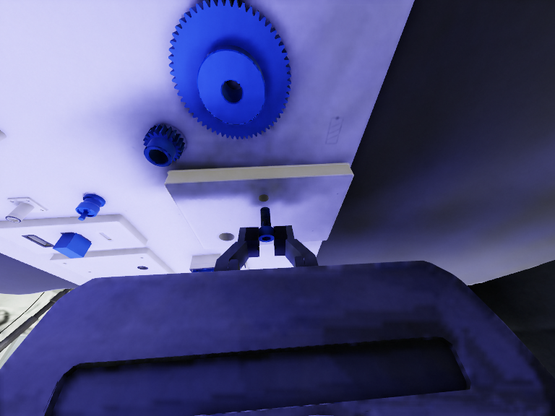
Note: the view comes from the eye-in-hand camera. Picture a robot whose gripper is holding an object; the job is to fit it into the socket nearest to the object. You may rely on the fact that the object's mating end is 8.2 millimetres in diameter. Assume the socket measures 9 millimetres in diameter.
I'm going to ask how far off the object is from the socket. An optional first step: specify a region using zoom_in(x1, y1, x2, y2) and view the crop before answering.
zoom_in(200, 140, 300, 240)
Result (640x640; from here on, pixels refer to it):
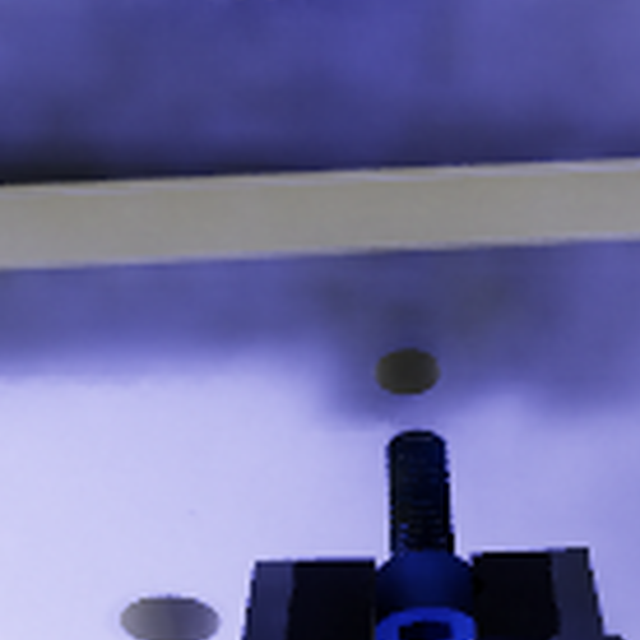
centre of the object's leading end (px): (416, 444)
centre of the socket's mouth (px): (407, 373)
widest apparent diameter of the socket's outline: 66 px
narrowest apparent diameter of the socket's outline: 45 px
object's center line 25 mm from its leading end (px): (423, 610)
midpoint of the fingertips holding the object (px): (424, 586)
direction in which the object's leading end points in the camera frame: [-0.07, -0.81, 0.58]
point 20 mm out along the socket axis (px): (413, 488)
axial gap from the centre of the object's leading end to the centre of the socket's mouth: 9.2 mm
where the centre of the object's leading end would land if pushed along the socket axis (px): (413, 394)
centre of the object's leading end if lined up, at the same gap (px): (410, 423)

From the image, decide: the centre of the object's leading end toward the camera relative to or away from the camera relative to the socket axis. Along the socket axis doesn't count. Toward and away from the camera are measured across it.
away

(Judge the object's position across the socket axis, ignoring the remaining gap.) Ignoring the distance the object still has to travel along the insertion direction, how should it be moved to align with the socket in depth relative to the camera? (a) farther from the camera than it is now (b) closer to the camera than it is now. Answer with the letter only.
b

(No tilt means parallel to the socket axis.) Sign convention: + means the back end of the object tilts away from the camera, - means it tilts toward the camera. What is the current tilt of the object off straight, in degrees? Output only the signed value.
+4

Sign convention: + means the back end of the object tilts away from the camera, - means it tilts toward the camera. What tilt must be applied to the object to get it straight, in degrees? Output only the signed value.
-4
